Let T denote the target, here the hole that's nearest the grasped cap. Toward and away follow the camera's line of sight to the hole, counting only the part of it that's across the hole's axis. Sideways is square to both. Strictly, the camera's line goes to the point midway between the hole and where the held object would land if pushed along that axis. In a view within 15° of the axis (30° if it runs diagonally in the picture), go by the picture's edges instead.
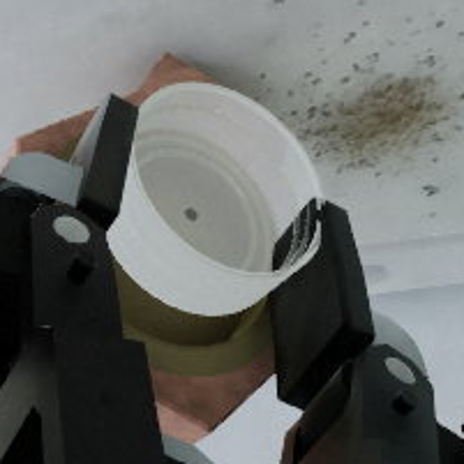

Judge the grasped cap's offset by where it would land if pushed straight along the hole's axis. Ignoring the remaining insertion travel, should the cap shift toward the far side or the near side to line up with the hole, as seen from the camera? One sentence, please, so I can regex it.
It should shift toward the near side.
